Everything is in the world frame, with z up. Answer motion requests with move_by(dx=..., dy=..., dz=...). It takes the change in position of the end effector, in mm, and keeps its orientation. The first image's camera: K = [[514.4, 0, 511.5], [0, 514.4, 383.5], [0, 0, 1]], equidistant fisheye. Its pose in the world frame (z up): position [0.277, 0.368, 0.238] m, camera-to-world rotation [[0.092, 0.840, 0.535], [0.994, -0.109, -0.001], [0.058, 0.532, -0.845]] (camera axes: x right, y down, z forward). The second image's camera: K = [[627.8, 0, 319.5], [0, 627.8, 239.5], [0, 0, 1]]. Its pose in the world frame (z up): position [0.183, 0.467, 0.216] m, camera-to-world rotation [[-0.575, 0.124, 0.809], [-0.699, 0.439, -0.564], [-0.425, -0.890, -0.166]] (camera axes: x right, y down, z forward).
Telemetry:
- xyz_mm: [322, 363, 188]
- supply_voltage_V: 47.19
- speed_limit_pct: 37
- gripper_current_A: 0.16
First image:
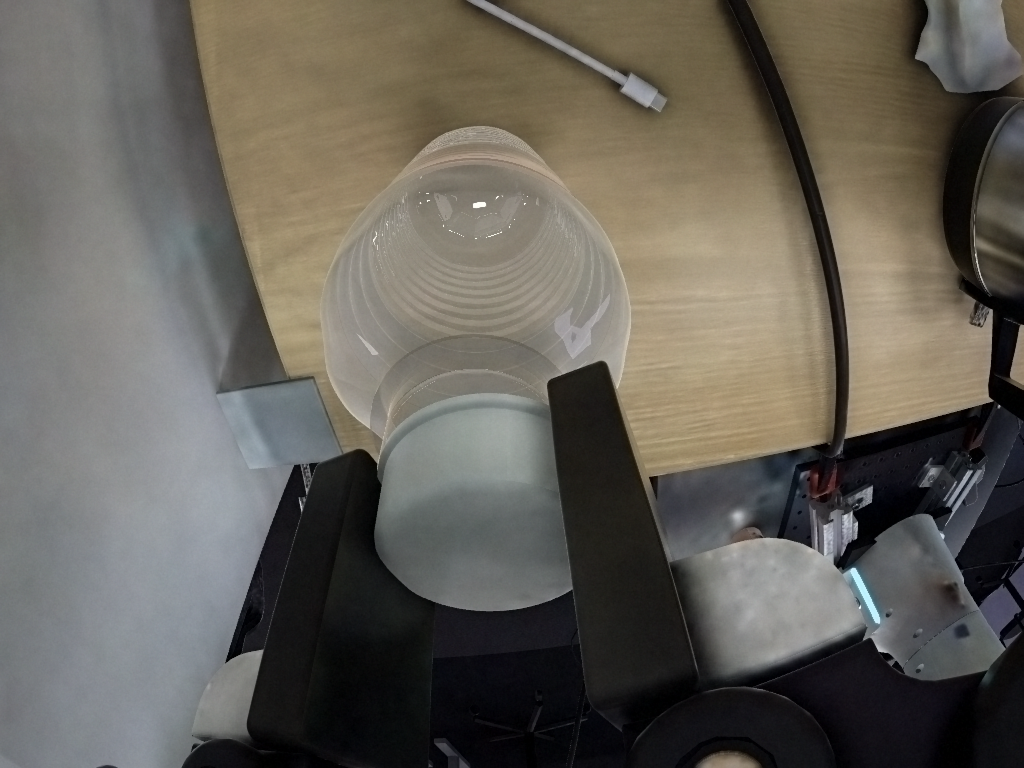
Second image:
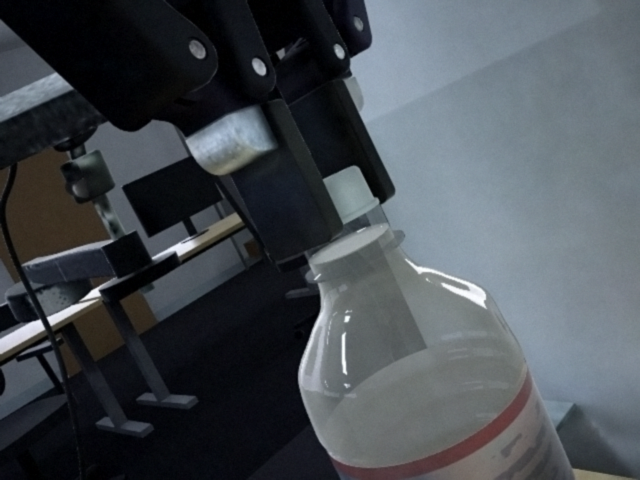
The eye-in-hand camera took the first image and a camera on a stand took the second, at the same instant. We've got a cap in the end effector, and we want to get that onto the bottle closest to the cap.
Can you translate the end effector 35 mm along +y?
move_by(dx=0, dy=35, dz=0)
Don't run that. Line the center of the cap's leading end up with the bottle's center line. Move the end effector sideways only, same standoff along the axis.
move_by(dx=0, dy=-2, dz=0)
